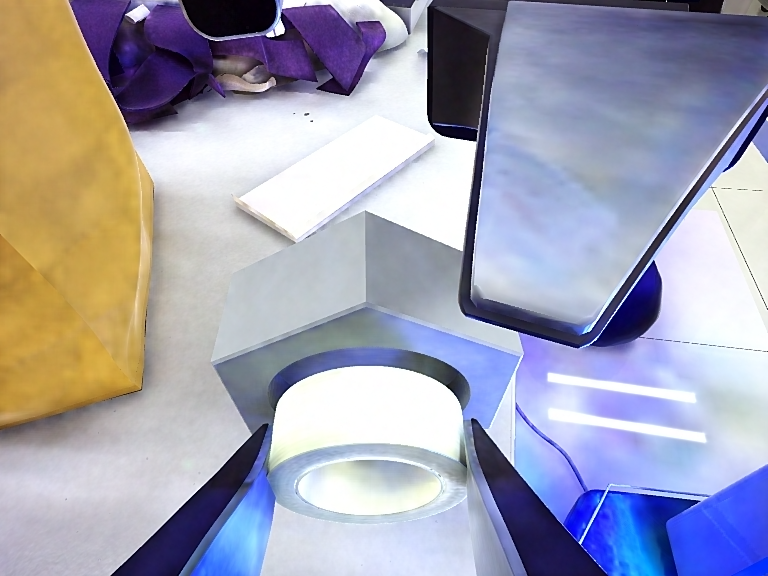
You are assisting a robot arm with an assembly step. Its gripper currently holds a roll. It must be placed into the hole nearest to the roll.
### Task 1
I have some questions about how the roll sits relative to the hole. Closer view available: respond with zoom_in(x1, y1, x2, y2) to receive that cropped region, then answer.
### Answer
zoom_in(250, 236, 590, 576)
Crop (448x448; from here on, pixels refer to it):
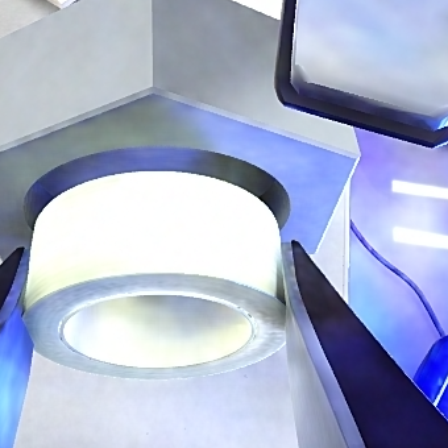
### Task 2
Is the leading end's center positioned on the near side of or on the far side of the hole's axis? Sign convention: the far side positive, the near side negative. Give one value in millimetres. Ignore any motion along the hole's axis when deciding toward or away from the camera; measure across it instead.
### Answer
0.7
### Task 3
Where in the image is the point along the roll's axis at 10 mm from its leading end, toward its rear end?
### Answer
(158, 291)
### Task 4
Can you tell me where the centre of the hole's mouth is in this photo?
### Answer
(158, 217)
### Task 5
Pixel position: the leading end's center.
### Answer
(157, 239)
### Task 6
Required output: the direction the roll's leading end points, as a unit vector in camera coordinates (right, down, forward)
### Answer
[-0.03, -0.70, 0.71]
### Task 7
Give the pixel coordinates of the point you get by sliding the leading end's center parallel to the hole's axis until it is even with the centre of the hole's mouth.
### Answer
(157, 219)
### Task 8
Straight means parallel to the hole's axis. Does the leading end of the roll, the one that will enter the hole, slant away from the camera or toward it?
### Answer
away
